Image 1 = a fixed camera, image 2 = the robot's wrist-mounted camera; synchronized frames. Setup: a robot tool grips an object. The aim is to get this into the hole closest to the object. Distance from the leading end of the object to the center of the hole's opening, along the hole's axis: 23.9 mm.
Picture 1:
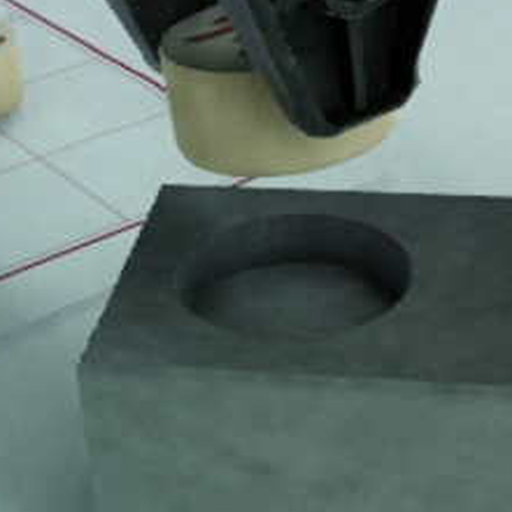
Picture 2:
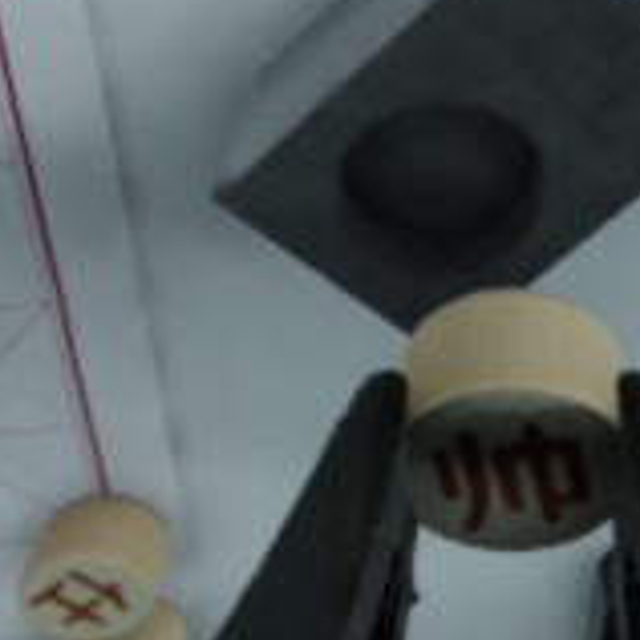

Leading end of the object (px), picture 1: (287, 131)
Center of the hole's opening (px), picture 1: (292, 272)
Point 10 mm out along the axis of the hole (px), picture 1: (289, 201)
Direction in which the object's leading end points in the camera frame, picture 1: [0.15, 0.87, 0.48]
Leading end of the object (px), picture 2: (511, 365)
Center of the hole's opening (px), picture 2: (440, 192)
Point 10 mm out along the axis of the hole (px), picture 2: (441, 245)
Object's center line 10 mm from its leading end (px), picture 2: (512, 452)
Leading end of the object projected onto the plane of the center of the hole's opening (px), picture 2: (496, 219)
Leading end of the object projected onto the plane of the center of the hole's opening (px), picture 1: (297, 313)

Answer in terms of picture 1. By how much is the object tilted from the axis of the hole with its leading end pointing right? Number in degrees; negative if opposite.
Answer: 5

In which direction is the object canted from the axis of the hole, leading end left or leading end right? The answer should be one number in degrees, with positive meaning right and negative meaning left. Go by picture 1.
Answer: 5

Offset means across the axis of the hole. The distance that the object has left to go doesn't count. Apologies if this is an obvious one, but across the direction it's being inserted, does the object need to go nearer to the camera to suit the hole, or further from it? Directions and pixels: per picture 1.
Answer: further

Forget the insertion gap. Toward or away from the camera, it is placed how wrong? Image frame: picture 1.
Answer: Too much toward the camera

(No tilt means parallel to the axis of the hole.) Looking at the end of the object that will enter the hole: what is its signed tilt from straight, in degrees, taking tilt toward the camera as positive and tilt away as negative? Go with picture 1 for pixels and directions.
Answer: 3°

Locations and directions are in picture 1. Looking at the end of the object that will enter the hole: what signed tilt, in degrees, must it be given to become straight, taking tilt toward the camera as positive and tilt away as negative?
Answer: -3°

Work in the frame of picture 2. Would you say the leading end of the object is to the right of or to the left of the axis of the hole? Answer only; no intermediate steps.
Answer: Right

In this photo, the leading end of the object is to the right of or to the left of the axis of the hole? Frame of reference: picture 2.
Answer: Right
